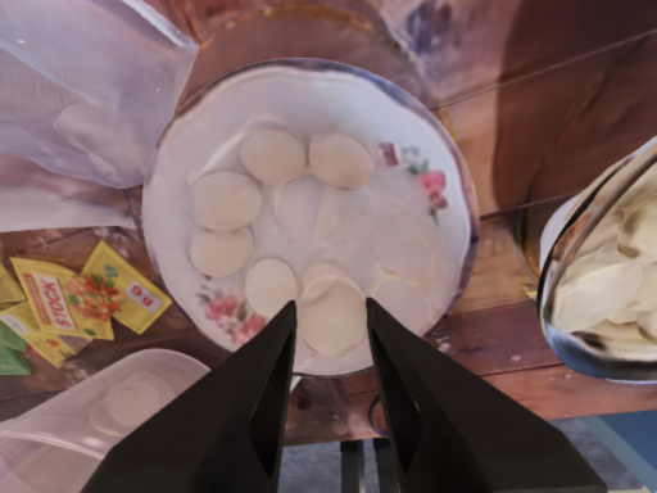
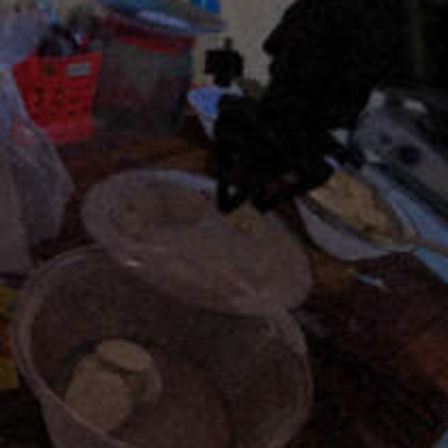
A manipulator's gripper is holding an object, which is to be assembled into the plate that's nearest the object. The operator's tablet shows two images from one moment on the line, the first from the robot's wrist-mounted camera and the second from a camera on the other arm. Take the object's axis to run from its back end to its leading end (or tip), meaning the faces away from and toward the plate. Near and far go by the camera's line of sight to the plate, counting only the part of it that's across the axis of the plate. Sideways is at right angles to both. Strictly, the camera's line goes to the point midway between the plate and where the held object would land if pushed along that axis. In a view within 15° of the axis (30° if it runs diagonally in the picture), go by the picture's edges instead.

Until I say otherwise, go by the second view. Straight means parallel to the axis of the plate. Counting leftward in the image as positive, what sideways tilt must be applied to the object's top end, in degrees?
6°
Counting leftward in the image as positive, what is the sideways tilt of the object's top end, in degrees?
-6°
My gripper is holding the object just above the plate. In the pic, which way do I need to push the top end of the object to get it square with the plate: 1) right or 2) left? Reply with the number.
2
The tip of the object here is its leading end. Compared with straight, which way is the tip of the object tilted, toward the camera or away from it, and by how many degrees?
Away from the camera, 5°
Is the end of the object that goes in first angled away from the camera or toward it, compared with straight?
away
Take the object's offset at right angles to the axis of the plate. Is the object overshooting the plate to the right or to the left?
right
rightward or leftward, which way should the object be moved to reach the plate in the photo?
leftward
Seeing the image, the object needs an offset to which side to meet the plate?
The left
